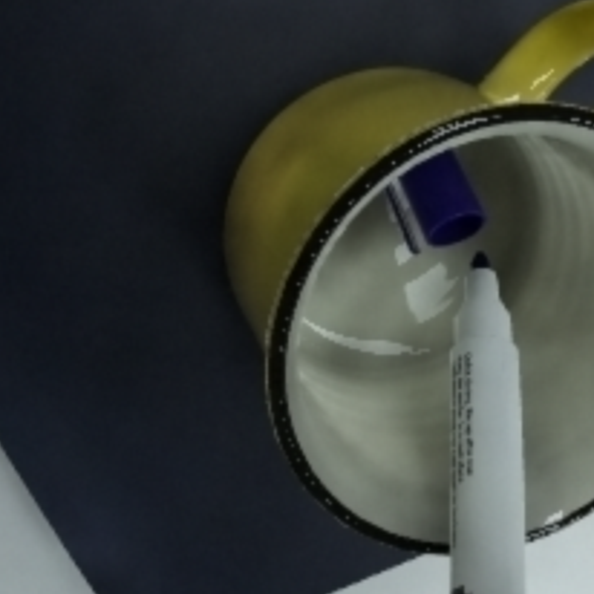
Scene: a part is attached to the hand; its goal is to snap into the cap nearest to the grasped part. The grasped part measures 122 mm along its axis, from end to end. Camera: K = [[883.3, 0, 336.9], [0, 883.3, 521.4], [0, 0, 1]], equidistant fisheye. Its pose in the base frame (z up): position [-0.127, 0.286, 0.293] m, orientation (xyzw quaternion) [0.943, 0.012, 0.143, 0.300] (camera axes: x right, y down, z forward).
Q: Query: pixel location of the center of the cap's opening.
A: [457, 230]

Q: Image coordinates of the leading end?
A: [479, 252]

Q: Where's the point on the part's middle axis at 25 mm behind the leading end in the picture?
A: [483, 340]

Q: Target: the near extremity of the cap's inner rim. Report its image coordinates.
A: [451, 219]

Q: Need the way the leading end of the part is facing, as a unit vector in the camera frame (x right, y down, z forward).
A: [0.05, -0.93, 0.37]

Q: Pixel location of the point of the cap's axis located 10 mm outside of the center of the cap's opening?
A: [473, 266]

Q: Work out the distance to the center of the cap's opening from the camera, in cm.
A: 20.8 cm

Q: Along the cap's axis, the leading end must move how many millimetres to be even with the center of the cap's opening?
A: 5.6 mm

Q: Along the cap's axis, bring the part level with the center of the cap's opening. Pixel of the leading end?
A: [470, 232]

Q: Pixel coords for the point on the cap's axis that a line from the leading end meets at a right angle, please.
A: [466, 250]

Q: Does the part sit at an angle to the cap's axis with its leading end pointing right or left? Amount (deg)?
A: 17° right

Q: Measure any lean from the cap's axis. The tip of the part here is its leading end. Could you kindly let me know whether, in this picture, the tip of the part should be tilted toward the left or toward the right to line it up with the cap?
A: The tip should be tilted toward the left.

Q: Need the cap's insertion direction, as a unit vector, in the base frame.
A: [-0.22, 0.64, -0.74]

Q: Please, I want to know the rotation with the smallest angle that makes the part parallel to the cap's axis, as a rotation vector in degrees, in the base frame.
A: [6, 20, 15]

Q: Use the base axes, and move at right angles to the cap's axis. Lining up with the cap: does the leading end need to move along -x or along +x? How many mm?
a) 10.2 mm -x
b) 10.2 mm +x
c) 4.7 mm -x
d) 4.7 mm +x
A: c

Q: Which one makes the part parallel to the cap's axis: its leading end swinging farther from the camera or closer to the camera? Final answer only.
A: closer

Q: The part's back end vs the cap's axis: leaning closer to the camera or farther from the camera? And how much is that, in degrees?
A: 19° closer

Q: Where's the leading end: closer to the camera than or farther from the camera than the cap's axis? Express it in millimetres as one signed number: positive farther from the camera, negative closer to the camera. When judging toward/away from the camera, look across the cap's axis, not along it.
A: +4.6

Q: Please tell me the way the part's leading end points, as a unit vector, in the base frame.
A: [0.21, 0.56, -0.80]

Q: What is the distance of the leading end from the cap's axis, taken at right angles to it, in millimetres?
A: 5.3
